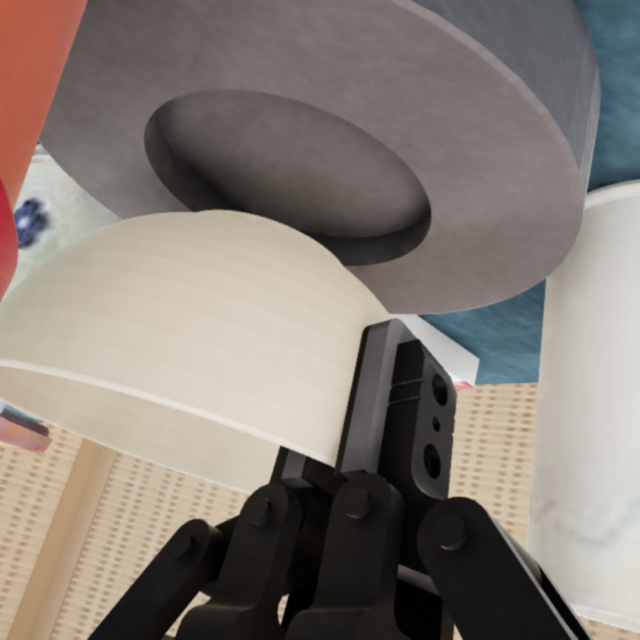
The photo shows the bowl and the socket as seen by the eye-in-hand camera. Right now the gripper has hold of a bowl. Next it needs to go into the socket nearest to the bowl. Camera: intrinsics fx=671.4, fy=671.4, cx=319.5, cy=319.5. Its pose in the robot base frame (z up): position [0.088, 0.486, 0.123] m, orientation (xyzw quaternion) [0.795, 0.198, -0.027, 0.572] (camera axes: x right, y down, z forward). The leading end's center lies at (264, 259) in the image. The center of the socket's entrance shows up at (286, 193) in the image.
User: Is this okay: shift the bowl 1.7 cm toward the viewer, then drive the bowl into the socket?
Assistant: Yes. It's already straight, so go ahead.
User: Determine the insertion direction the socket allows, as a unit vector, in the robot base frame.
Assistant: [0.00, 0.00, -1.00]
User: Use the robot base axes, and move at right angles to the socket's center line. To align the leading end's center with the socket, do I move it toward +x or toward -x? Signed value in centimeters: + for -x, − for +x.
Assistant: 0.2
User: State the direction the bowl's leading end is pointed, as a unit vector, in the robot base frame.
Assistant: [0.01, -0.01, -1.00]
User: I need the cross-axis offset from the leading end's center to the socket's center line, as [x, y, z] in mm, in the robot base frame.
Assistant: [-1.5, 16.8, 0.0]
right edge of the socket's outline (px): (421, 242)
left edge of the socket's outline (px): (144, 141)
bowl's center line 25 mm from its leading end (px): (236, 337)
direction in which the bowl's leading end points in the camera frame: [0.28, -0.89, 0.35]
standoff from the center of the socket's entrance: 1.3 cm
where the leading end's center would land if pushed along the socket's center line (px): (277, 220)
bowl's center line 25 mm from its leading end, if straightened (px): (237, 337)
